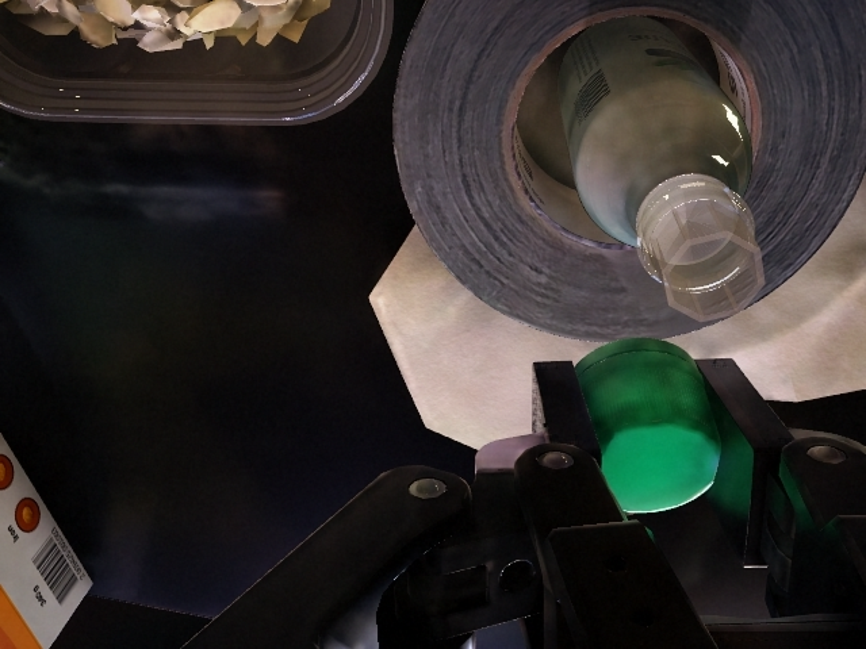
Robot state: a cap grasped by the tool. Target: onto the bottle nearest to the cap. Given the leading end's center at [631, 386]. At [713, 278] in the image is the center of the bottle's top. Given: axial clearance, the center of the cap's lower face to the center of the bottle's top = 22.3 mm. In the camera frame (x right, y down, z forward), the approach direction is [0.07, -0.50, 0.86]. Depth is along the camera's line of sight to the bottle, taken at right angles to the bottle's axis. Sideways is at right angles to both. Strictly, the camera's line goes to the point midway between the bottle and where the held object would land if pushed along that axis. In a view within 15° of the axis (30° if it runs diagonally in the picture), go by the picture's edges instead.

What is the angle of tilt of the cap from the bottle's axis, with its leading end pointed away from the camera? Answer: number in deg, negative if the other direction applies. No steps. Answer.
-11.3
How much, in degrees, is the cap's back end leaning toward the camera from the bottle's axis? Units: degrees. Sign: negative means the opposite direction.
-11.3
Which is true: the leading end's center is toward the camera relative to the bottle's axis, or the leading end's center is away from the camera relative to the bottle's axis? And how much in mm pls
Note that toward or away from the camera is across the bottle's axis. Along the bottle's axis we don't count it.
Away, 4 mm
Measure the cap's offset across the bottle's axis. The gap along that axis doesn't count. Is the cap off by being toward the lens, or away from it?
Away from the lens, 4 mm.
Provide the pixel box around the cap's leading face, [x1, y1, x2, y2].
[564, 336, 699, 430]
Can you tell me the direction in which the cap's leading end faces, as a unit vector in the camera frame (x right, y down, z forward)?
[0.02, -0.65, 0.76]
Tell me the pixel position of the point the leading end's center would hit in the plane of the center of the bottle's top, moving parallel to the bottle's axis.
[618, 327]
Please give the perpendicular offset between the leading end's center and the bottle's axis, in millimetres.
22 mm
